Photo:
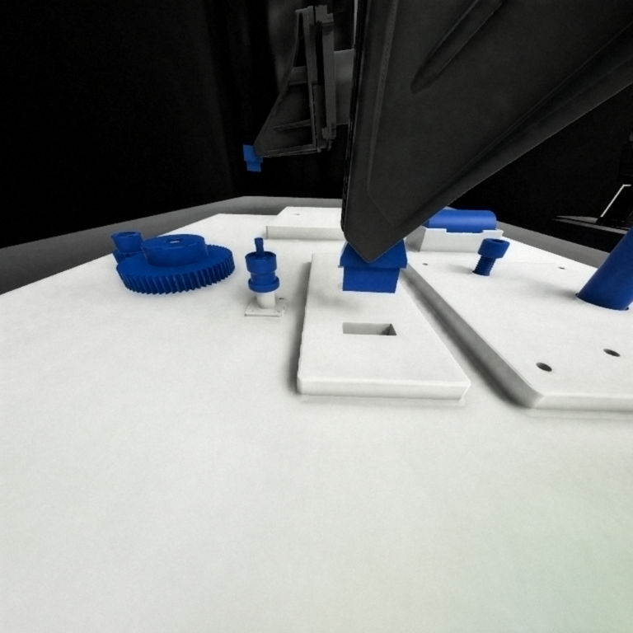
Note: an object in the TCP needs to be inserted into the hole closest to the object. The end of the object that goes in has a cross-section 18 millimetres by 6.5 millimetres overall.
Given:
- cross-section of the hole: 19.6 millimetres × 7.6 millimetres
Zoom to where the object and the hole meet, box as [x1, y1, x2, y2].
[300, 240, 410, 350]
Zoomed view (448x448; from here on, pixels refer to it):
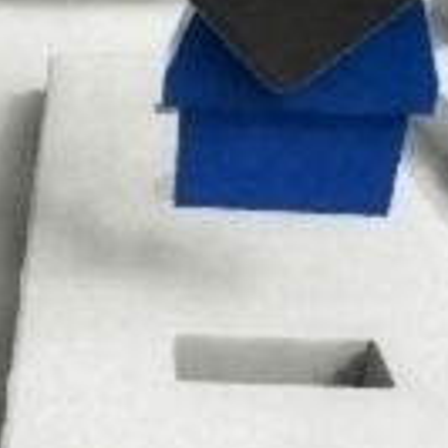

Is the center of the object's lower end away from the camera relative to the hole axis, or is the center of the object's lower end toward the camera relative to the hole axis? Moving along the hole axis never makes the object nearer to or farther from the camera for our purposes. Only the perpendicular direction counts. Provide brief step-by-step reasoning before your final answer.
Bottom at (277, 195), hole at (278, 358)
Gap along the axis ≈ 13.8 mm
Pushed straight in, it lands at (254, 322)
Its miss has a component of 31.0 px away from the camera
Scale that way ≈ 5.91 px/mm
Offset = 31.0 / 5.91 = 5.2 mm
=> away

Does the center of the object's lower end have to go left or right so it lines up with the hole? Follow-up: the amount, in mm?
right, 2.8 mm

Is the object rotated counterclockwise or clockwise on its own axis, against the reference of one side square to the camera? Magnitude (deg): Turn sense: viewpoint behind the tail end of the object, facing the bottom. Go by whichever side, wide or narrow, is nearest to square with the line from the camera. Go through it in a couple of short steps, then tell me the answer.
Across its bottom, its midline runs from (175, 190) to (382, 200)
Square to the camera, that would run from (176, 185) to (383, 205)
So it's rolled about 6° counterclockwise
=> counterclockwise, 6°

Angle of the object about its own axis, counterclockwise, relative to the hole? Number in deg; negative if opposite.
-7

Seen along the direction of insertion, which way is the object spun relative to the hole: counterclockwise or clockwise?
It's spun clockwise.

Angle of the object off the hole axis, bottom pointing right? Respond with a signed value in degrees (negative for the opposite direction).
2

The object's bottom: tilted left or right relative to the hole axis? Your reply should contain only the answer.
right

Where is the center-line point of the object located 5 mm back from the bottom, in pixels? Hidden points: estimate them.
(284, 142)

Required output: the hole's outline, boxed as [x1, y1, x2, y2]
[169, 331, 397, 387]

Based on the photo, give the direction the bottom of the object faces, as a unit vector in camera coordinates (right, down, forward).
[0.02, 0.83, 0.56]

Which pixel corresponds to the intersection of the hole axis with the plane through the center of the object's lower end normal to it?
(305, 226)
